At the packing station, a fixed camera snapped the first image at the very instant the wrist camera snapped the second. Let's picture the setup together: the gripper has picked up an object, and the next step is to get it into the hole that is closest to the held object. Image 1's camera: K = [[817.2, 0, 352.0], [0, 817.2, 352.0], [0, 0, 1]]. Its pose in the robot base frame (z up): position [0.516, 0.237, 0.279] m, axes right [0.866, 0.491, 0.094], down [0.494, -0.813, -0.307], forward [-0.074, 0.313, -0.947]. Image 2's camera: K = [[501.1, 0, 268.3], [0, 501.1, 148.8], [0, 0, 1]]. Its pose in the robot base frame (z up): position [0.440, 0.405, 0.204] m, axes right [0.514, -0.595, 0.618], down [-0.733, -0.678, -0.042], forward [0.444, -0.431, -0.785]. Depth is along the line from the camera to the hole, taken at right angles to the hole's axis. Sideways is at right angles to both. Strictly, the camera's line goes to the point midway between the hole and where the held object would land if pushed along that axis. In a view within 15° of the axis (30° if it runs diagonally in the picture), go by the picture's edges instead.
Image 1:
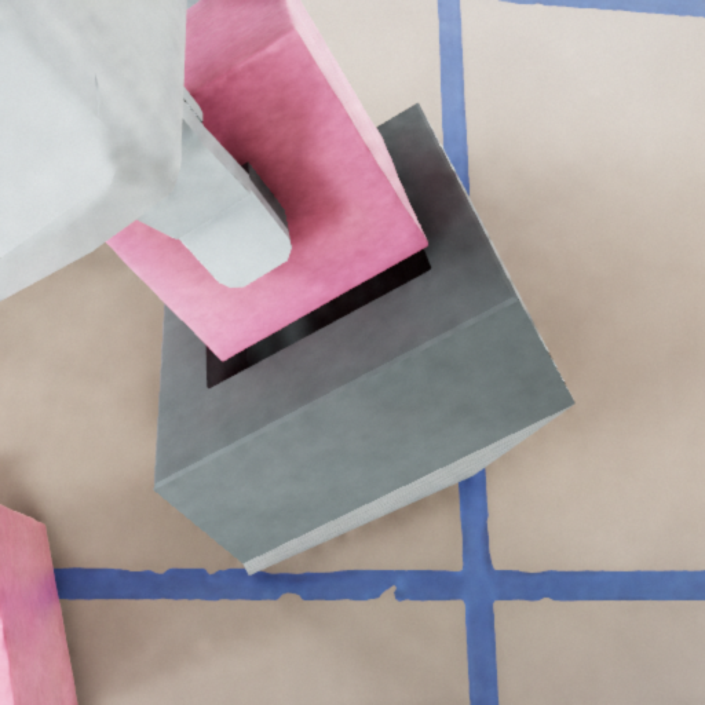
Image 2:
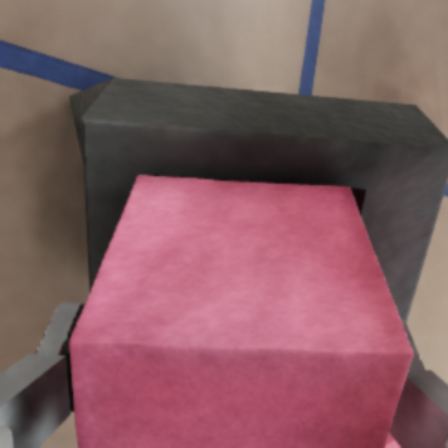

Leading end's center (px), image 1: [309, 242]
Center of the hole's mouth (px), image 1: [302, 260]
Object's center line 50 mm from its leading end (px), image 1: [193, 91]
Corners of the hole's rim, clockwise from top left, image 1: [204, 254], [384, 148], [431, 269], [206, 391]
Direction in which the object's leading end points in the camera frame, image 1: [0.50, 0.61, 0.61]
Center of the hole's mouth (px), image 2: [245, 272]
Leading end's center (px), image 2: [236, 265]
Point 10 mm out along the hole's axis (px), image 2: [245, 294]
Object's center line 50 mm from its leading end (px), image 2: [235, 422]
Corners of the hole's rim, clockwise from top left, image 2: [141, 172], [366, 189], [330, 353], [140, 345]
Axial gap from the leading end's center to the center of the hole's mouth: 0.17 cm
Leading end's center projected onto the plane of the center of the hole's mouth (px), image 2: [236, 262]
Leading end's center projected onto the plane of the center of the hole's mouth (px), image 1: [312, 247]

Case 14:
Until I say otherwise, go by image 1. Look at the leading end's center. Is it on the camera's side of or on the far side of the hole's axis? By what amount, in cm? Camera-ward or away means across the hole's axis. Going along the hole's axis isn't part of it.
Far side, 0.22 cm

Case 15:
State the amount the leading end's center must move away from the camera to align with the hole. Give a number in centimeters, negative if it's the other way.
-0.22

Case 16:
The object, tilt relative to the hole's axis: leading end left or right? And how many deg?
Right, 1°

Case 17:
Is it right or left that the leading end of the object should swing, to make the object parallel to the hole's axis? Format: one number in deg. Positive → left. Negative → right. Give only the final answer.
1

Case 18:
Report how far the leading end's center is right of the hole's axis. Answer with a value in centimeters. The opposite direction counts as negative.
0.42

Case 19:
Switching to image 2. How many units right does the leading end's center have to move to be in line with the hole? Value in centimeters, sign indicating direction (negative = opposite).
0.29

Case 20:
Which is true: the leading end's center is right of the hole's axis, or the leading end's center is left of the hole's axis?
Left
